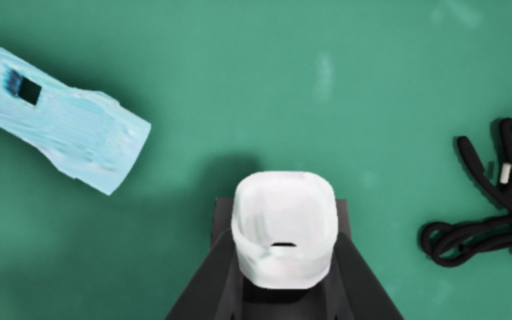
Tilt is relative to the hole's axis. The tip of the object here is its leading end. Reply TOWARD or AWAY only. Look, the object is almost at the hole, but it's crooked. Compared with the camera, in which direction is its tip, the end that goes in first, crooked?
TOWARD
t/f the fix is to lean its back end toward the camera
true
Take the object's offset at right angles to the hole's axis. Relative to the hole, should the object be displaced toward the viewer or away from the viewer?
Away from the viewer
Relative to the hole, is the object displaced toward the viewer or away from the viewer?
Toward the viewer
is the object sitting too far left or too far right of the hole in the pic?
too far right
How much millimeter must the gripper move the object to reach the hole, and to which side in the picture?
3.3 mm to the left
